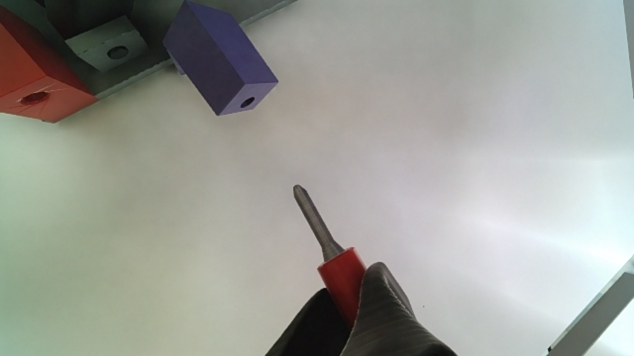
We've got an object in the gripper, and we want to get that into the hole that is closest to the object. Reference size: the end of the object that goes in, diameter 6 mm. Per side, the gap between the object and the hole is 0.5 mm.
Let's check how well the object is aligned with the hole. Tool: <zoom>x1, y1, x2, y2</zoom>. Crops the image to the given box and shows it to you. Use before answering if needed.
<zoom>190, 50, 400, 260</zoom>
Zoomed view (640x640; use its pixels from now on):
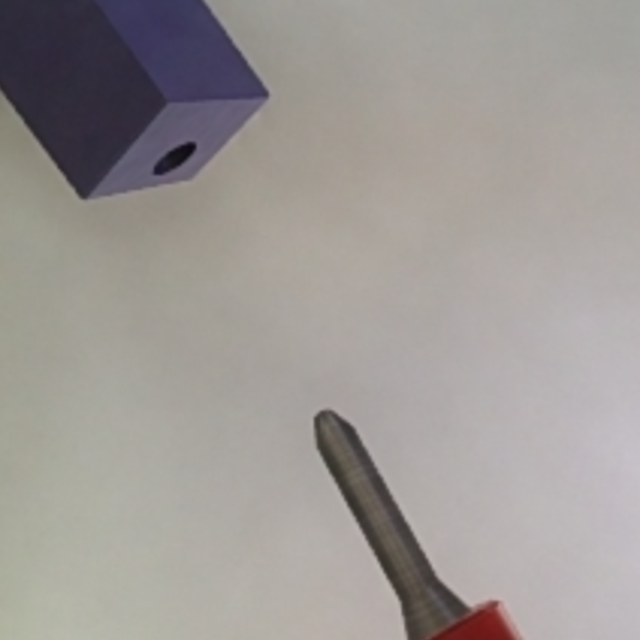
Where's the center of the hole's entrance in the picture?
(174, 159)
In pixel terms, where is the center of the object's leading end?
(321, 412)
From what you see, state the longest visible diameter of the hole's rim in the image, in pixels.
52
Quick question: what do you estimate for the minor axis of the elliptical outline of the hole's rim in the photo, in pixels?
17
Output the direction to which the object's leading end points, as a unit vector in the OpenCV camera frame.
[-0.49, -0.84, 0.23]
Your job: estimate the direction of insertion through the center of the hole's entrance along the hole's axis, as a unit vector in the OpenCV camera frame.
[-0.58, -0.81, -0.07]
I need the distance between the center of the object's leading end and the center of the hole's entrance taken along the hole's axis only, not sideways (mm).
39.6
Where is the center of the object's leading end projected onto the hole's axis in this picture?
(345, 395)
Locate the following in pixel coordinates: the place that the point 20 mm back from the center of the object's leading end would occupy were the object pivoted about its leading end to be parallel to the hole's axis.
(404, 526)
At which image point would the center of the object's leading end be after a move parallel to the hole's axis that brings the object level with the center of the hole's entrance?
(150, 177)
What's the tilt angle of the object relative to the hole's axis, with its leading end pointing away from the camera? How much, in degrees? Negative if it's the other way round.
17
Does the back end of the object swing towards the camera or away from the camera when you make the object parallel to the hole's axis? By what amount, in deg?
17° away
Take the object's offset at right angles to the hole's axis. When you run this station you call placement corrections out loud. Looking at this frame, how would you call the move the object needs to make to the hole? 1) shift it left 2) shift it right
2
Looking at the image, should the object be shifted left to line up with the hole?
No
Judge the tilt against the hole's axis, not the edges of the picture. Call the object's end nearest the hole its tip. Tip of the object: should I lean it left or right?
Left.
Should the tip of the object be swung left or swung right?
It should be swung left.
